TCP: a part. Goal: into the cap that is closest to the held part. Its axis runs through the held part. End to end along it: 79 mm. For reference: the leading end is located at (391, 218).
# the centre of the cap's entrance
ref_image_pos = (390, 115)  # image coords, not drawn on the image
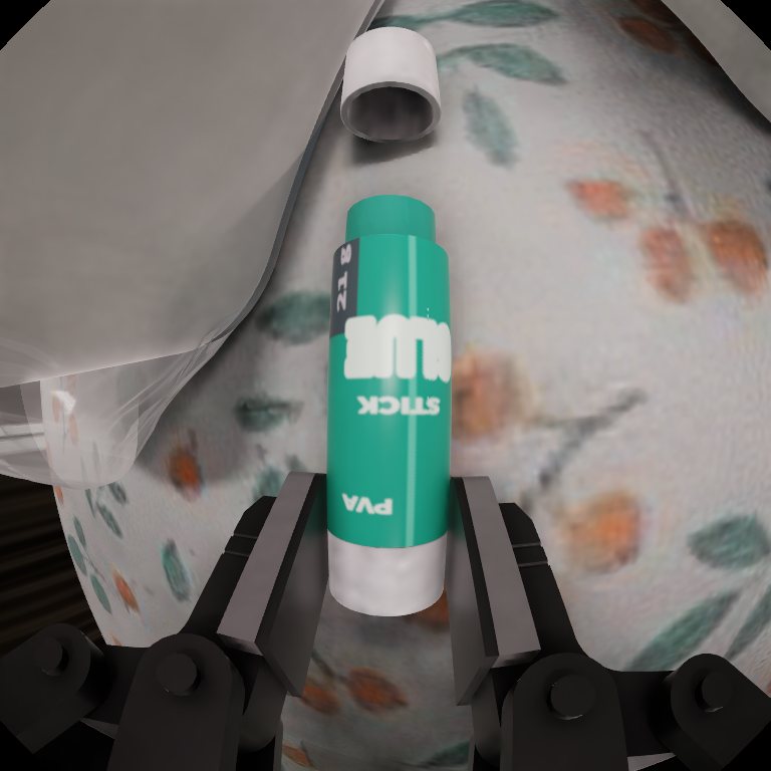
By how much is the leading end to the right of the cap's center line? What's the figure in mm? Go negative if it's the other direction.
0.2

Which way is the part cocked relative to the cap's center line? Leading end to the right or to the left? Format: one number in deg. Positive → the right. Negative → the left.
0

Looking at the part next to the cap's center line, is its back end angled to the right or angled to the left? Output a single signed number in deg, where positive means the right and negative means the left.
0

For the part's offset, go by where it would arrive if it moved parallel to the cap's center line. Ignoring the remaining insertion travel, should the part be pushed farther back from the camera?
No.

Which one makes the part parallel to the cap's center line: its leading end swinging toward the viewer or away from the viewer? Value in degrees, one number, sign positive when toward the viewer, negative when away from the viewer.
6

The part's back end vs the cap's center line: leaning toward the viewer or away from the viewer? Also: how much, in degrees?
Toward, 6 degrees

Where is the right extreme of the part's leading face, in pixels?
(435, 219)

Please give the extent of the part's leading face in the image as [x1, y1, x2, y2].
[347, 193, 435, 238]

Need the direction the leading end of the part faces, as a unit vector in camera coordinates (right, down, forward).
[0.01, -1.00, 0.07]

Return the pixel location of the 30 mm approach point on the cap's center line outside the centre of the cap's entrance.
(390, 219)

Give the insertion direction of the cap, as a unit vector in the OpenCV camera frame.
[0.01, -1.00, -0.03]

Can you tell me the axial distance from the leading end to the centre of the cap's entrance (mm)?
28.3 mm

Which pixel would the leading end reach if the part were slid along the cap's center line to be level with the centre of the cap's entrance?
(391, 123)

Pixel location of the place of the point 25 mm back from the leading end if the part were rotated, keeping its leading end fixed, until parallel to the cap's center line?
(390, 329)

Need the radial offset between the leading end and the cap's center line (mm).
3.1 mm
